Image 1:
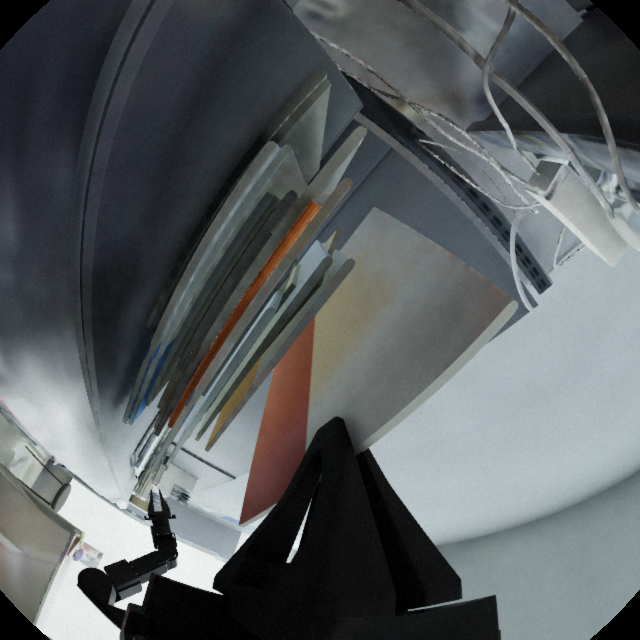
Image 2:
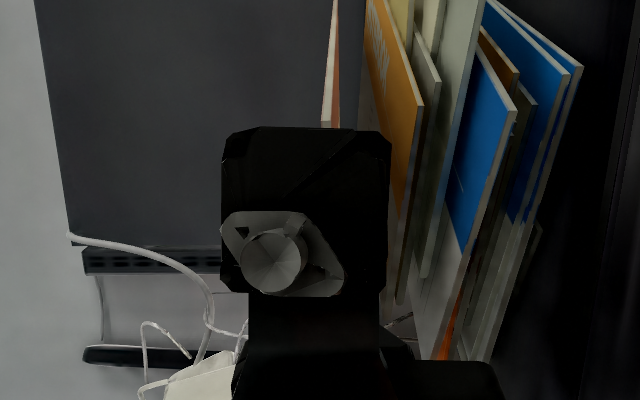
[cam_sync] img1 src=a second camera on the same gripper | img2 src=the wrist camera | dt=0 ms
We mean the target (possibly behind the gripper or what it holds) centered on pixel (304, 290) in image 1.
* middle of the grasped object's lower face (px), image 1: (326, 319)
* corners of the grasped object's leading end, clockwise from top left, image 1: (374, 206), (513, 298), (238, 525), (285, 324)
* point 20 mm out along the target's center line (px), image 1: (324, 305)
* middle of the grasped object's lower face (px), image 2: (338, 179)
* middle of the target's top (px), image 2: (370, 158)
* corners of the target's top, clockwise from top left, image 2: (362, 38), (397, 214), (382, 320), (356, 129)
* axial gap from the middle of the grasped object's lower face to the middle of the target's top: 23 mm
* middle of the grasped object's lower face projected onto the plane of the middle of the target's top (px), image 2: (375, 178)
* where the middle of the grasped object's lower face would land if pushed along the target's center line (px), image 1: (301, 301)

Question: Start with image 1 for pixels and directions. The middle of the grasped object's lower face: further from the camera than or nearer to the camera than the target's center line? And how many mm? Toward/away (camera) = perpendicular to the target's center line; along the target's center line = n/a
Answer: nearer, 24 mm

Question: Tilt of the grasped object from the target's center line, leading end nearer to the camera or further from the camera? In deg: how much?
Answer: nearer, 2°

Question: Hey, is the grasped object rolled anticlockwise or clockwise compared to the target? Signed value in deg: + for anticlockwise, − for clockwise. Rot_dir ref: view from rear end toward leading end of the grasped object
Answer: 10

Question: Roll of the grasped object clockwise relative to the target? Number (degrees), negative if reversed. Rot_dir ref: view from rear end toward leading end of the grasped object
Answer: -10

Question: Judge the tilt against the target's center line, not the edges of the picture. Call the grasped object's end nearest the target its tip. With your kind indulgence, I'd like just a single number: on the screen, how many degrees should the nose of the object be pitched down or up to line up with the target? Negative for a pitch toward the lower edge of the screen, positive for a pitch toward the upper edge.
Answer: +3°

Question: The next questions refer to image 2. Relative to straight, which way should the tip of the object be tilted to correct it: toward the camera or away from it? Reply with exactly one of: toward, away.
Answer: away

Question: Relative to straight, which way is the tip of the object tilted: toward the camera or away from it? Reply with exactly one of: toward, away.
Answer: toward
